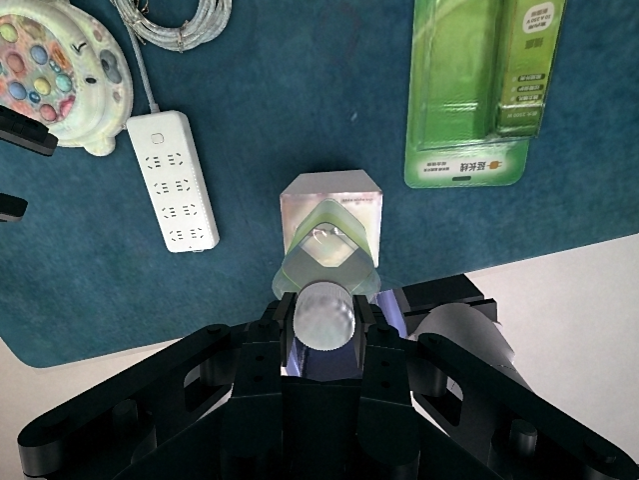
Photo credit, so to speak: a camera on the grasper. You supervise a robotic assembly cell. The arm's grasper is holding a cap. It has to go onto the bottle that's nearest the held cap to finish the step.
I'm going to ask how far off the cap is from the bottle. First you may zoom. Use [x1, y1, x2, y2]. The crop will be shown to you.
[270, 230, 370, 330]
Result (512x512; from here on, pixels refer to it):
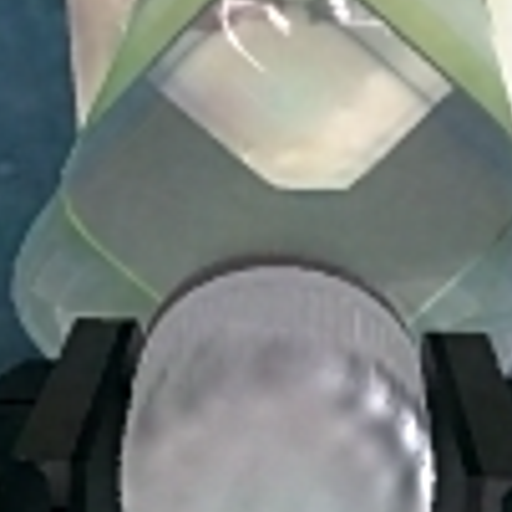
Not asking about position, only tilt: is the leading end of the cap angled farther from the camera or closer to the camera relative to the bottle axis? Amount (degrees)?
2° closer
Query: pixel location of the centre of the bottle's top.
(276, 382)
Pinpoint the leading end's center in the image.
(279, 392)
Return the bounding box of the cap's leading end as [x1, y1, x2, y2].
[136, 265, 423, 510]
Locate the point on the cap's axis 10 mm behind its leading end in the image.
(277, 449)
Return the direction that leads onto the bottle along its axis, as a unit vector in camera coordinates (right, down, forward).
[0.06, -0.34, 0.94]
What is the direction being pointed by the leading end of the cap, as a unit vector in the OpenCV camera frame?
[0.04, -0.36, 0.93]
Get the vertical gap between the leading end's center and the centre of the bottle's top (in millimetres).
3
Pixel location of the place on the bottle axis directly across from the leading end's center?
(275, 395)
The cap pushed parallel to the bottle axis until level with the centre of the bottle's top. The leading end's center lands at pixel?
(280, 378)
